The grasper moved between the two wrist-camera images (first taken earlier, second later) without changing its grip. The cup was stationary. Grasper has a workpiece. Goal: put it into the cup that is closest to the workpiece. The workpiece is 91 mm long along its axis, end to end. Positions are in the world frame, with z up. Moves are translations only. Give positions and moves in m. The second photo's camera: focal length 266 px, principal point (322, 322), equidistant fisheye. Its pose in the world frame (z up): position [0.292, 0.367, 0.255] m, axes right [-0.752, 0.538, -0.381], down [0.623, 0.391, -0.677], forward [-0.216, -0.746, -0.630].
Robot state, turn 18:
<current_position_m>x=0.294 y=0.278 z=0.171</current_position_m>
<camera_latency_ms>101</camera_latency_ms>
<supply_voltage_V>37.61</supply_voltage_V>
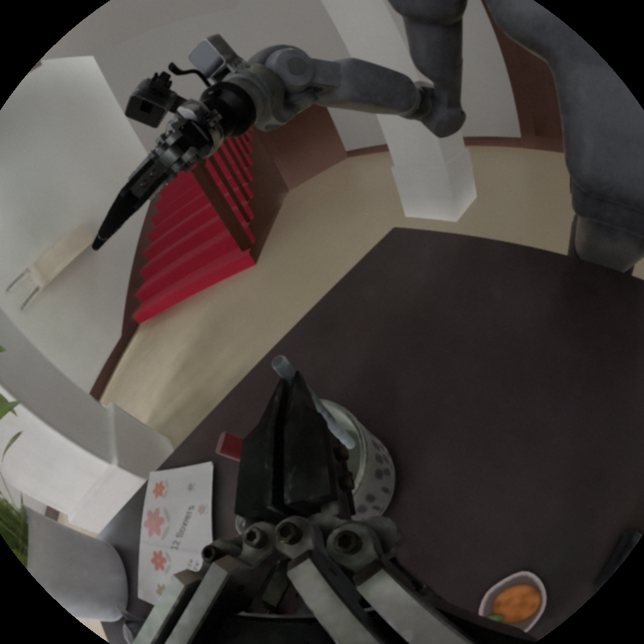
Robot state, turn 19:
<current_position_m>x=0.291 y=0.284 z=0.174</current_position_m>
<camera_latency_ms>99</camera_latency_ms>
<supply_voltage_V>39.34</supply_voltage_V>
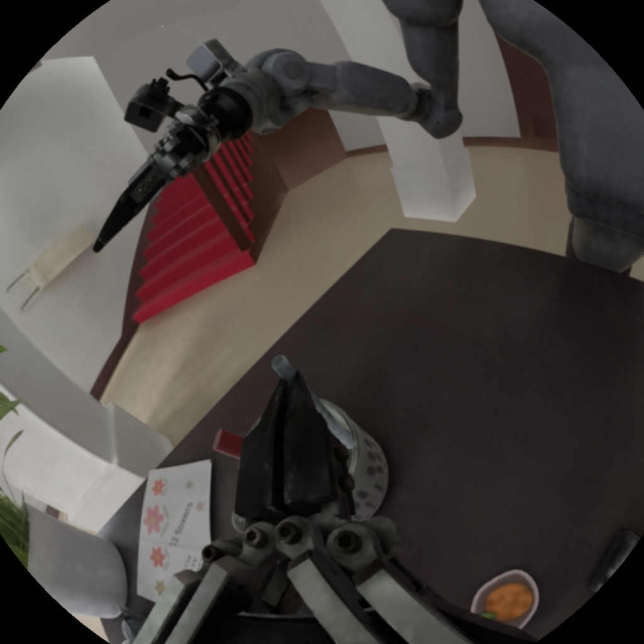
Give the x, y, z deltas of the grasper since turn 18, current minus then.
x=-0.003 y=0.006 z=0.003
